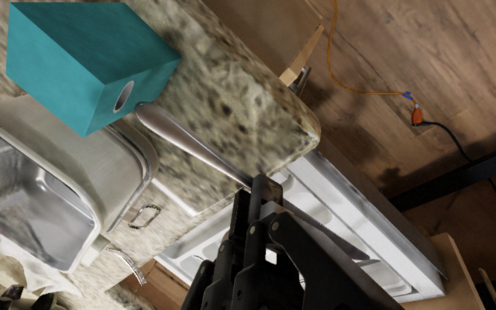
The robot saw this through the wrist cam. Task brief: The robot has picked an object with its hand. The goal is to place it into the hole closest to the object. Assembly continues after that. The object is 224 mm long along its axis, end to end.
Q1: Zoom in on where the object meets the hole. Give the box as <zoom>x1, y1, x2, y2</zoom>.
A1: <zoom>90, 40, 250, 200</zoom>
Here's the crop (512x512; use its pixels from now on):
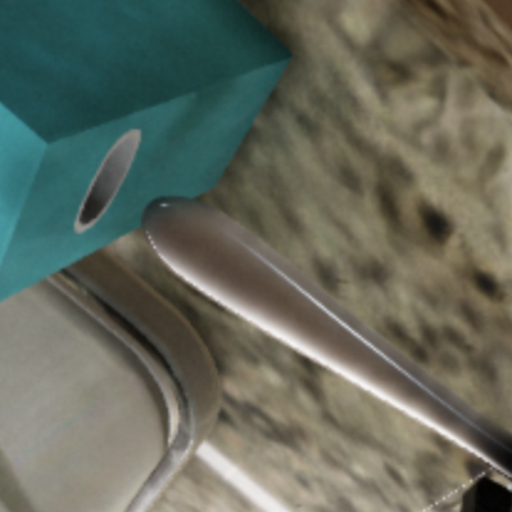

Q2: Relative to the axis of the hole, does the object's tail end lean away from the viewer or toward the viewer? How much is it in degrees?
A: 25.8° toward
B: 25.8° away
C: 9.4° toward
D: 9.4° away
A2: D

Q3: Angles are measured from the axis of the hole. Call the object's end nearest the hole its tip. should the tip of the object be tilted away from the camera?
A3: yes

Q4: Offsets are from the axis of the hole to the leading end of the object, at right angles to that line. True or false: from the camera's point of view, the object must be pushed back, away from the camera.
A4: False

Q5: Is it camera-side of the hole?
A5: No.

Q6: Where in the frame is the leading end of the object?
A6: (145, 207)

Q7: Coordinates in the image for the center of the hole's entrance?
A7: (107, 183)

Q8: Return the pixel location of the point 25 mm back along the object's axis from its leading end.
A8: (263, 288)

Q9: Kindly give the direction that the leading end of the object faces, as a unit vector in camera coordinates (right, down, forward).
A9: [-0.76, -0.56, -0.33]

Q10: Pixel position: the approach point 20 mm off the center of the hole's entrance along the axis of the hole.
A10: (199, 263)

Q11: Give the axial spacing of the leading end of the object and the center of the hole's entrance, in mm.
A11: 4.8

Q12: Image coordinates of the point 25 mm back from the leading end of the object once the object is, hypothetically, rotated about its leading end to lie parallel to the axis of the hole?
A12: (251, 301)

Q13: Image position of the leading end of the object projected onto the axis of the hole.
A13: (129, 202)

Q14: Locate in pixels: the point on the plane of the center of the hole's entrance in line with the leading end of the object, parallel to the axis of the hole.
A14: (124, 188)
